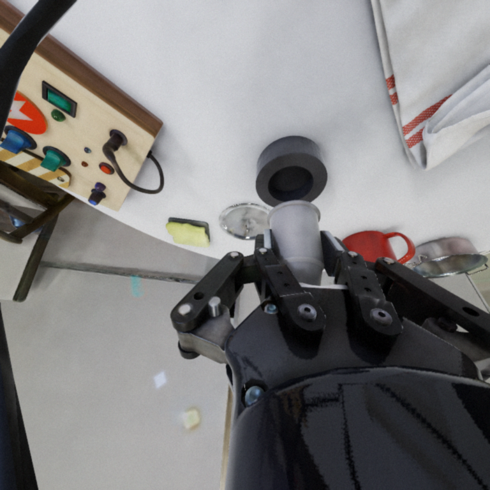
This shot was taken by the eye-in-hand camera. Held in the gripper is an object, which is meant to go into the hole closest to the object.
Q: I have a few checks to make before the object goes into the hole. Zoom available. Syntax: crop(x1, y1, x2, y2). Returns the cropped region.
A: crop(190, 100, 390, 300)
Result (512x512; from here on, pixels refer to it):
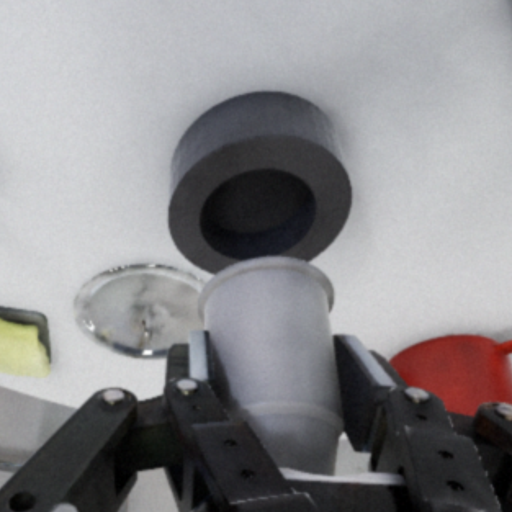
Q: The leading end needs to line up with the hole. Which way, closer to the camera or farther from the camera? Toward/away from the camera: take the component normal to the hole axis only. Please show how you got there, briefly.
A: Leading end at (263, 301), hole at (256, 219)
Gap along the axis ≈ 57.7 mm
Pushed straight in, it lands at (253, 195)
Its miss has a component of 24.3 px closer to the camera
Scale that way ≈ 1.87 px/mm
Offset = 24.3 / 1.87 = 13.0 mm
Final answer: farther
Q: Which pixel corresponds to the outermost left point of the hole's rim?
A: (200, 228)
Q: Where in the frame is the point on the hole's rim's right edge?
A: (316, 208)
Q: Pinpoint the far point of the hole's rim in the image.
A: (260, 259)
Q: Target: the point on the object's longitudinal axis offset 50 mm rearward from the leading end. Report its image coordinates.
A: (274, 429)
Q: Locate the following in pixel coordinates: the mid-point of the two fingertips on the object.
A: (264, 356)
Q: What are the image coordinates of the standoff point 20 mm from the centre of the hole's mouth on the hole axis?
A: (259, 251)
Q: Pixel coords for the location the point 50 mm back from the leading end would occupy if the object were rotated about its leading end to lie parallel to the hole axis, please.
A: (275, 428)
